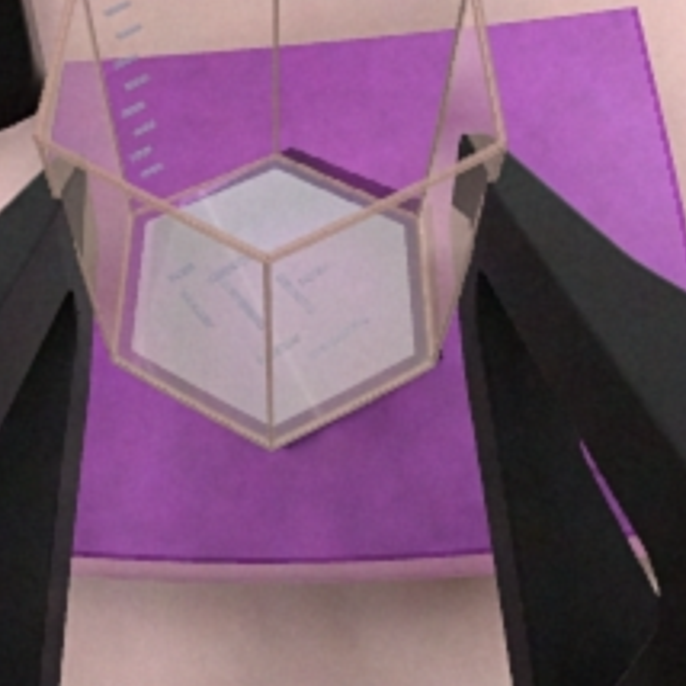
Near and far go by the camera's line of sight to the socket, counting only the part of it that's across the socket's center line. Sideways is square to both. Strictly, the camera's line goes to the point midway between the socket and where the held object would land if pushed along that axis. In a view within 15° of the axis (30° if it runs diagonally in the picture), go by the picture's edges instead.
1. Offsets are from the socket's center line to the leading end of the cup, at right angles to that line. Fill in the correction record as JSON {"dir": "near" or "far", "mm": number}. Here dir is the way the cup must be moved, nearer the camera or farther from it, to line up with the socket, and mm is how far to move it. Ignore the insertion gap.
{"dir": "far", "mm": 4.9}

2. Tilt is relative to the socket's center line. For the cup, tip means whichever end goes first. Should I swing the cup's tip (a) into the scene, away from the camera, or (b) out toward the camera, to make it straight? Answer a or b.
a

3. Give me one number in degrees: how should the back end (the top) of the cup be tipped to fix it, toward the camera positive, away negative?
+4.4°

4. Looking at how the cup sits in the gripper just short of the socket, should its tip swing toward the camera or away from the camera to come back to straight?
Its tip should swing 4.4° away from the camera.

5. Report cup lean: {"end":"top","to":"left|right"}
{"end":"top","to":"right"}
